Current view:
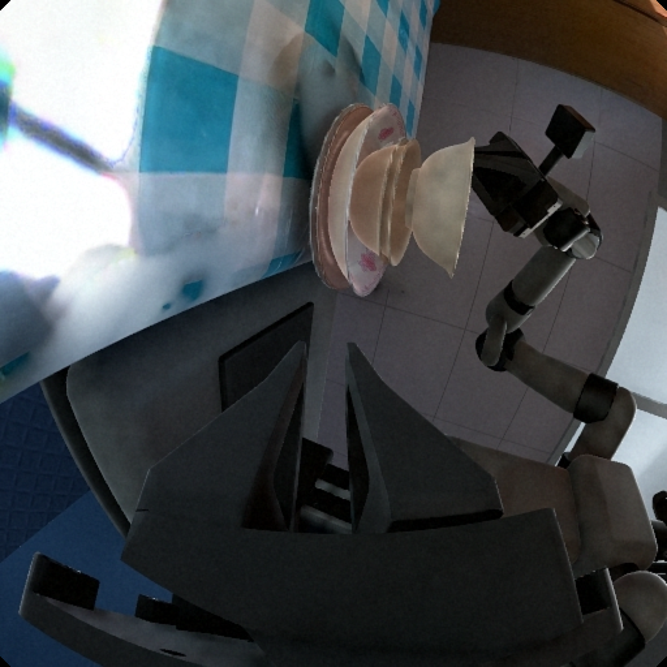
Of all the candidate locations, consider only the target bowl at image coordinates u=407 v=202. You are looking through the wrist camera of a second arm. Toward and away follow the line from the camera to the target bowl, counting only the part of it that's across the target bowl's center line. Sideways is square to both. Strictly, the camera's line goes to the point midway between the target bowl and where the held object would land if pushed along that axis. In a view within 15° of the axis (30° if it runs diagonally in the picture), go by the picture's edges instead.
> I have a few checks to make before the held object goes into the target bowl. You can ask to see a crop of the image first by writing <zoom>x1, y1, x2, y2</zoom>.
<zoom>310, 70, 550, 310</zoom>
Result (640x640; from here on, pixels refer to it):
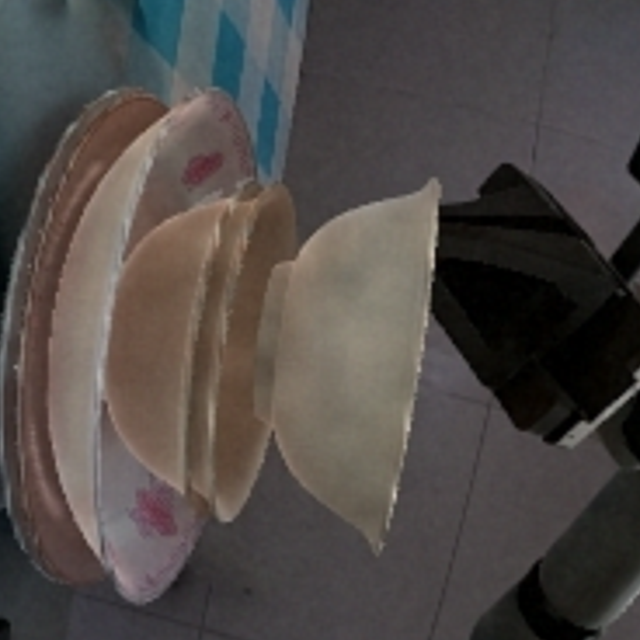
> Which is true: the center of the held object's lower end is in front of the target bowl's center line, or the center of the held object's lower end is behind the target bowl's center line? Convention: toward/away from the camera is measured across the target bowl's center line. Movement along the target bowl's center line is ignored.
In front
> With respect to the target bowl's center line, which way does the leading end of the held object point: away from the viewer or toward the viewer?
Toward
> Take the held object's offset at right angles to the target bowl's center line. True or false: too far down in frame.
False
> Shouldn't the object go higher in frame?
No
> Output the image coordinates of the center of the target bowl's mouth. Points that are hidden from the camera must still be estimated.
[260, 351]
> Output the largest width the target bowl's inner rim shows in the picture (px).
319 px
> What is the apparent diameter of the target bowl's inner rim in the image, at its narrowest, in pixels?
62 px
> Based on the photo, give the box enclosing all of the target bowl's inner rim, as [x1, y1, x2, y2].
[213, 193, 295, 507]
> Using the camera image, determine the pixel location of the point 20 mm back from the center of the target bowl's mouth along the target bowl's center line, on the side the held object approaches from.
[319, 364]
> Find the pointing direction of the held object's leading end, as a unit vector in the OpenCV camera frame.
[-0.93, -0.23, 0.29]
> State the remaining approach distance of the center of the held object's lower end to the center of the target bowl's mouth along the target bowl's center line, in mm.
6.2 mm
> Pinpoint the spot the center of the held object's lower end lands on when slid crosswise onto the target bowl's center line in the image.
[278, 355]
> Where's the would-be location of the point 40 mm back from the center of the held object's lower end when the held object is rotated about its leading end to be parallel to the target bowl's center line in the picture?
[399, 370]
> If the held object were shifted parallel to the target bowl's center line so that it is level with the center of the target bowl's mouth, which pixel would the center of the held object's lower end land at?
[249, 337]
